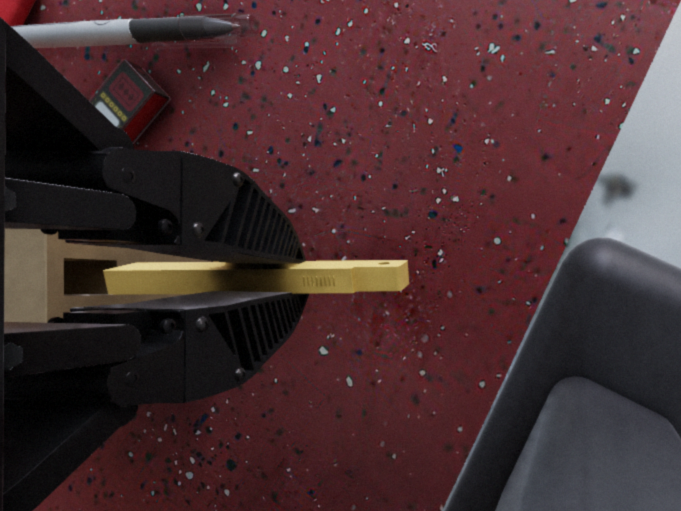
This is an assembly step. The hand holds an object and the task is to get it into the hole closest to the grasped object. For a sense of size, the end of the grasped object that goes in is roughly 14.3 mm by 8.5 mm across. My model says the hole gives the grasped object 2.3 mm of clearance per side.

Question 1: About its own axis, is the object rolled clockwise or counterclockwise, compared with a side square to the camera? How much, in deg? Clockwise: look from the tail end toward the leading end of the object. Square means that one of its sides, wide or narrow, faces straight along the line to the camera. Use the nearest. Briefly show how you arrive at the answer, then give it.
Across its leading end, its midline runs from x=119, y=266 to x=124, y=289
Square to the camera, that would run from x=121, y=266 to x=121, y=289
So it's rolled about 12° counterclockwise
So: counterclockwise, 12°
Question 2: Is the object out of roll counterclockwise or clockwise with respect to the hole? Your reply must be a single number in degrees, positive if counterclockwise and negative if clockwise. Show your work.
Across its leading end, its midline runs from x=119, y=266 to x=124, y=289
Matched to the hole, that would run from x=121, y=266 to x=121, y=289
So it's rolled about 13° counterclockwise
So: 13
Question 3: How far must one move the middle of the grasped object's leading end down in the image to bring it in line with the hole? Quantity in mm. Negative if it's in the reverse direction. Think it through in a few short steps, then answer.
Leading end at x=121, y=278, hole at x=91, y=277
Gap along the axis ≈ 14.4 mm
Pushed straight in, it lands at x=87, y=278
Its miss has a component of 0.9 px down in the image
Scale that way ≈ 2.75 px/mm
Offset = 0.9 / 2.75 = 0.3 mm
So: -0.3
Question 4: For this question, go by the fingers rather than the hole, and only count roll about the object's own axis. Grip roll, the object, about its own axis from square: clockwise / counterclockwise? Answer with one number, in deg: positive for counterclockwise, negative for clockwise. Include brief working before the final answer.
Across its leading end, its midline runs from x=119, y=266 to x=124, y=289
Square in the fingers, that would run from x=121, y=266 to x=121, y=289
So it's rolled about 13° counterclockwise
So: 13
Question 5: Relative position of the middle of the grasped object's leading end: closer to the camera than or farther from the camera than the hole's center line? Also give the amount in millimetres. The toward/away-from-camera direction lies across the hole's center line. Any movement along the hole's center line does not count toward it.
closer, 1.7 mm
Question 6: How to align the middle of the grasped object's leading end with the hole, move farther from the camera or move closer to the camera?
farther
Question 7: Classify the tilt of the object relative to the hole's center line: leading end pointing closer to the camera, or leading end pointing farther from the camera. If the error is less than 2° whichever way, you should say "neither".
closer
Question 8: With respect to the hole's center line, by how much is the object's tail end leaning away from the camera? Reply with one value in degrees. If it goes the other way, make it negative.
5
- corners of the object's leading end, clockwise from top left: x=101, y=270, x=135, y=262, x=140, y=284, x=106, y=294
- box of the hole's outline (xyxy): [63, 258, 116, 296]
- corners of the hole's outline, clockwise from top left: x=63, y=258, x=116, y=260, x=116, y=294, x=63, y=296
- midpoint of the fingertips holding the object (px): x=270, y=276
